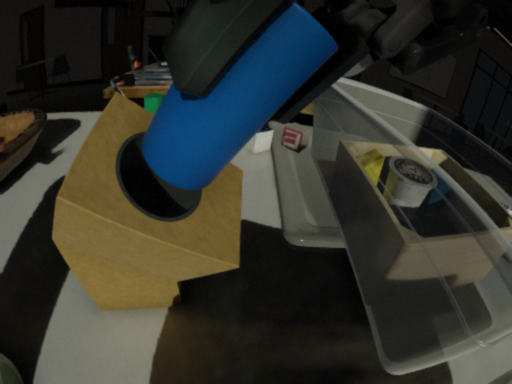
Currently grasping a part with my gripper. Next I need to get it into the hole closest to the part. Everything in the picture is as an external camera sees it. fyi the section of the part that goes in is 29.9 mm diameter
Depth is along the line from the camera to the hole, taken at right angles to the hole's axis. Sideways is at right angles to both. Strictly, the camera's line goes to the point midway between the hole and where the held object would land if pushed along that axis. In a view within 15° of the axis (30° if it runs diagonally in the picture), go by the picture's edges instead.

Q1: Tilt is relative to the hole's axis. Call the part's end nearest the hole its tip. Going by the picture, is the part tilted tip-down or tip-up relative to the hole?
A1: tip-down
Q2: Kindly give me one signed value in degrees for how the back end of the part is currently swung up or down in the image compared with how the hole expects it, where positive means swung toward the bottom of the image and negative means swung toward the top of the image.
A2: -10°
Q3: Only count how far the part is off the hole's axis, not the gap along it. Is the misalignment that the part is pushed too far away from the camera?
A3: Yes
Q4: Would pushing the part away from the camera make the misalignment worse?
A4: Yes
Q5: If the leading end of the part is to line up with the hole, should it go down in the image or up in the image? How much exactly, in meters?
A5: 0.0002 m down
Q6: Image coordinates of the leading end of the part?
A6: (179, 156)
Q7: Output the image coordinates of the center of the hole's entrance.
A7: (162, 173)
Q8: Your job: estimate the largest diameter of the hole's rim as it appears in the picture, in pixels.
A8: 91
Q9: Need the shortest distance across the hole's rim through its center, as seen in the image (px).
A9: 70
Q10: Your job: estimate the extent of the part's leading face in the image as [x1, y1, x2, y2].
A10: [141, 127, 214, 191]
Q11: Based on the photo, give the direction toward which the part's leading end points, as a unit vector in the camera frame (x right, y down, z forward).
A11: [-0.63, 0.55, 0.55]
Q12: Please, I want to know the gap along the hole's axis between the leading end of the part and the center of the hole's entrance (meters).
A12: 0.0039
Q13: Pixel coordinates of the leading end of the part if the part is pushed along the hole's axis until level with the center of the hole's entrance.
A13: (174, 161)
